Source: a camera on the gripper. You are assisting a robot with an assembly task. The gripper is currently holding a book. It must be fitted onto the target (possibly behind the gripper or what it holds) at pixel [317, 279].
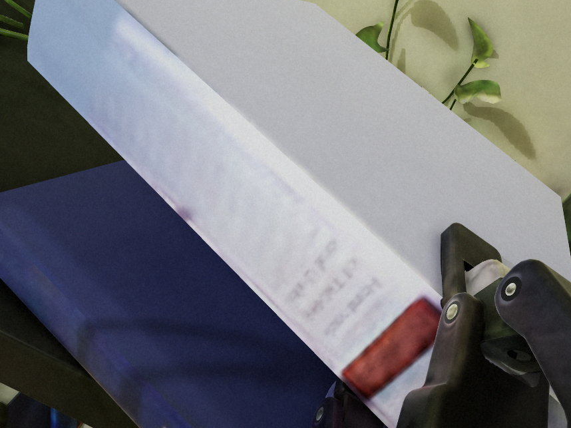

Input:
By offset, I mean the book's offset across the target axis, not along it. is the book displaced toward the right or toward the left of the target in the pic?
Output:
toward the left
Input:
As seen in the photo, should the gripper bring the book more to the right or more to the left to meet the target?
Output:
It should bring it more to the right.
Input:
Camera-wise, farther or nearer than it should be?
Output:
Farther
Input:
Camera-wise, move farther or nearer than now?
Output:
Nearer
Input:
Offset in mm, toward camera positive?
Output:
-25 mm
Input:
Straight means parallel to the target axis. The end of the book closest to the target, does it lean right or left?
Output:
It leans left.
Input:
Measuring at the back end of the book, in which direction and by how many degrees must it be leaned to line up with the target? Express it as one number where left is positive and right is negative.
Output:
+5°
